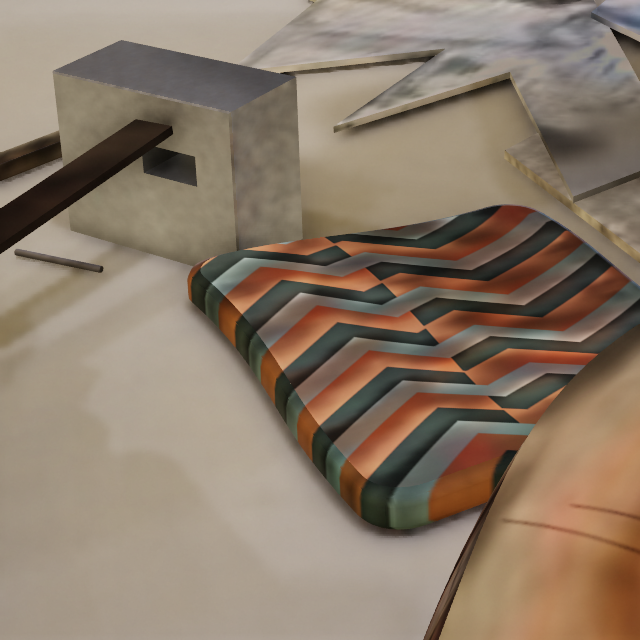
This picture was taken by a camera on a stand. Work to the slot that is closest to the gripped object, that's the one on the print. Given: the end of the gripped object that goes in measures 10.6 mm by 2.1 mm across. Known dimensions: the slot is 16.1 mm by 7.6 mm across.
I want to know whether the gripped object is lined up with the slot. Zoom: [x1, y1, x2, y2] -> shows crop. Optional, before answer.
[40, 50, 220, 230]
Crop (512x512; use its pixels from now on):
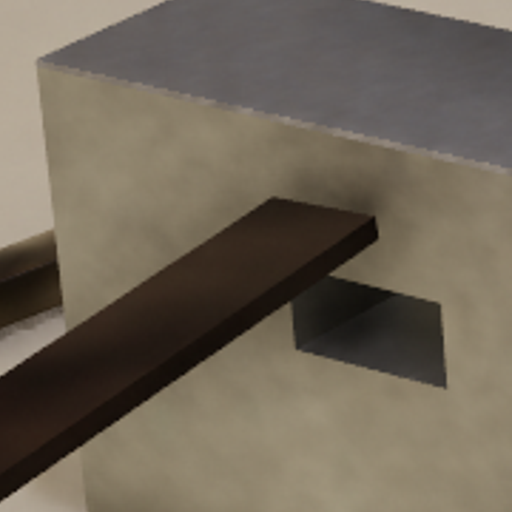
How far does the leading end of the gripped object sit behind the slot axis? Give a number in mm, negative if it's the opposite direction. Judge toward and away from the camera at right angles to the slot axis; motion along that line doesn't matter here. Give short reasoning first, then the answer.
Leading end at (327, 216), slot at (367, 326)
Gap along the axis ≈ 1.1 mm
Pushed straight in, it lands at (336, 211)
Its miss has a component of 28.1 px toward the viewer
Scale that way ≈ 8.56 px/mm
Offset = 28.1 / 8.56 = 3.3 mm
So: -3.3
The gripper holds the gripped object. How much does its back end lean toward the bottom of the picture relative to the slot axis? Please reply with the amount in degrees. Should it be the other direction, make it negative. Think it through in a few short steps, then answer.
Leading end at (327, 216)
30 mm back along its center line: (84, 382)
If it were straight, that would be at (81, 344)
The difference has a component of 35.2 px toward the bottom of the picture
At about 13.1 px/mm, that's 35.2 / 13.1 = 2.7 mm
Its back end leans asin(2.7 / 30) = 5° that way, so its leading end points toward the top of the picture
So: 5
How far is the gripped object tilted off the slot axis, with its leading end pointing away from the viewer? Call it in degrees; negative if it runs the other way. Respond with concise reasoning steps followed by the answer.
Leading end at (327, 216)
30 mm back along its center line: (84, 382)
If it were straight, that would be at (81, 344)
The difference has a component of 17.9 px away from the viewer
At about 8.58 px/mm, that's 17.9 / 8.58 = 2.1 mm
Its back end leans asin(2.1 / 30) = 4° that way, so its leading end points toward the viewer
So: -4
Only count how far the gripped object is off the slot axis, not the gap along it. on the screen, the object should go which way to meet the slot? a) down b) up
a
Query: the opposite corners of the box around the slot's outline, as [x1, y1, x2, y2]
[287, 265, 447, 389]
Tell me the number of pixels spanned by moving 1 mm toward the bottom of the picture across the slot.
12.2
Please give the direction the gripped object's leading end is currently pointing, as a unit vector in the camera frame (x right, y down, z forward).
[0.56, -0.51, 0.65]
